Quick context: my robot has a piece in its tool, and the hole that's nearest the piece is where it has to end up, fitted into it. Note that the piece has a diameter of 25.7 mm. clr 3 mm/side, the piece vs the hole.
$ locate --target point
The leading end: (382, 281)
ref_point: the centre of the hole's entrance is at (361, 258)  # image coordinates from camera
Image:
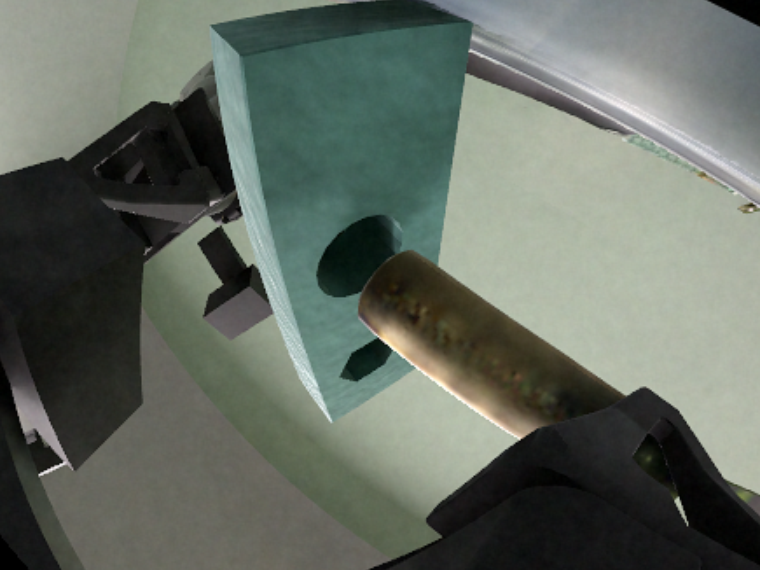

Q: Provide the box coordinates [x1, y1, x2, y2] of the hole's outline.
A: [316, 215, 402, 297]

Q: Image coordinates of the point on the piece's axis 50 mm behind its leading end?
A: (529, 388)

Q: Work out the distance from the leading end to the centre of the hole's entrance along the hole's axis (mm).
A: 12.9 mm

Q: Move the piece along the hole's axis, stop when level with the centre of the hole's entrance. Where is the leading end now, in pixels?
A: (357, 253)

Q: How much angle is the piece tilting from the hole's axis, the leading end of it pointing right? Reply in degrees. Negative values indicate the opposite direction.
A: -8

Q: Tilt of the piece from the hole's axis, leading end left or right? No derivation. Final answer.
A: Left

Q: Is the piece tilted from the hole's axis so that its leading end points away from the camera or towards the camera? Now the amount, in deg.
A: Towards, 13°

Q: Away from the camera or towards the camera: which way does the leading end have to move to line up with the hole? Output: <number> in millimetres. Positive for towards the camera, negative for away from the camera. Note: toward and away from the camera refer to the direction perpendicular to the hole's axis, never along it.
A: -3.1

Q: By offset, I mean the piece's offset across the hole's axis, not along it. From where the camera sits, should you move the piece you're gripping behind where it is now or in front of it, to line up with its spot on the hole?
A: Behind
